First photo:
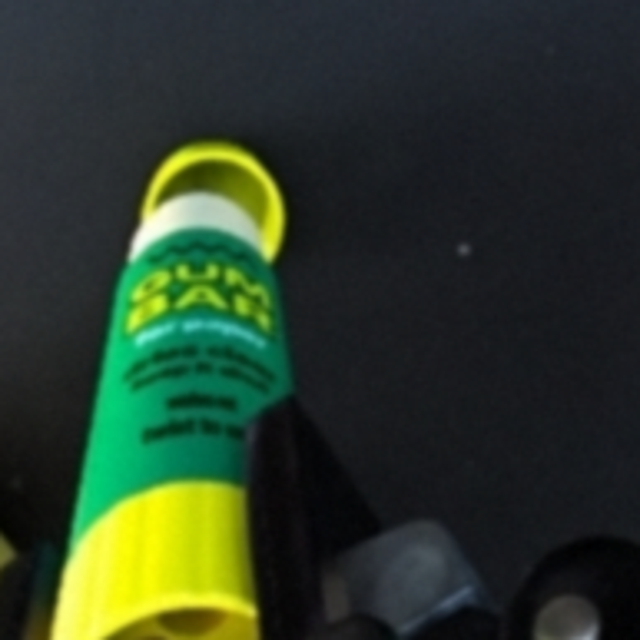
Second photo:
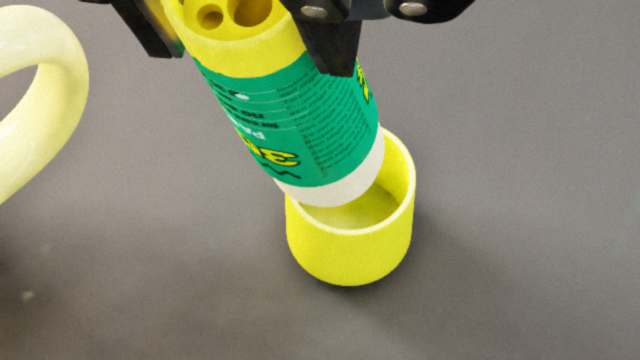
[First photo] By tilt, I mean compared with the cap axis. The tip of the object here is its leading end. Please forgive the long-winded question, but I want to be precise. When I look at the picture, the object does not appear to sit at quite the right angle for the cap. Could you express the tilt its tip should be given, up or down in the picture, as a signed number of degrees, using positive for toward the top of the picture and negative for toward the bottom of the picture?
-14°
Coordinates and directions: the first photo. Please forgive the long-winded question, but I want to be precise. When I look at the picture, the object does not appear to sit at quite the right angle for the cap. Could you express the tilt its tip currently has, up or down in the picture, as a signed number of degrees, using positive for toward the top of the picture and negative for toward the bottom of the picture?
+14°
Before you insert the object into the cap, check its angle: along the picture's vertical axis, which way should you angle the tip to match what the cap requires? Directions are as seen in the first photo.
Down
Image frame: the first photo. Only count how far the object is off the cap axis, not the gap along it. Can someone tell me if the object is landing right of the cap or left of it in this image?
It's landing left of it.
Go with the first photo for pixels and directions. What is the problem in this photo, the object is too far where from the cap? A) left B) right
A
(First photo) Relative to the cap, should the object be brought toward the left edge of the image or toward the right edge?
It should be brought toward the right edge.
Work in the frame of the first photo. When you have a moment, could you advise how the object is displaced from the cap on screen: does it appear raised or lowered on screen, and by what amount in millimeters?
Lowered, 3.8 mm
